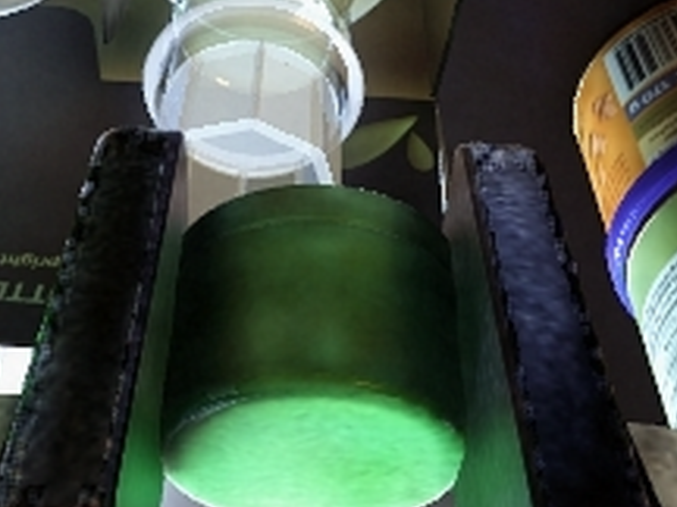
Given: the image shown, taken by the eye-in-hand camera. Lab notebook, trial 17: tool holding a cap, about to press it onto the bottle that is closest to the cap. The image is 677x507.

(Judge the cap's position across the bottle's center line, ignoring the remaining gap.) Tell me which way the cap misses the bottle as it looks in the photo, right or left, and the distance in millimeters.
Right, 7.6 millimeters
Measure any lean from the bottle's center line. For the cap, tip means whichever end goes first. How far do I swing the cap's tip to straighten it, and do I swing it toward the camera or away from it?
6°, away from the camera
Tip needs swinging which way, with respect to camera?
Away from the camera.
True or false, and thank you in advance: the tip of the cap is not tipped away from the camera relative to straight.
True
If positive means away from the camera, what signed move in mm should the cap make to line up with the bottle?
+4.2 mm
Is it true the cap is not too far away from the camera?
Yes
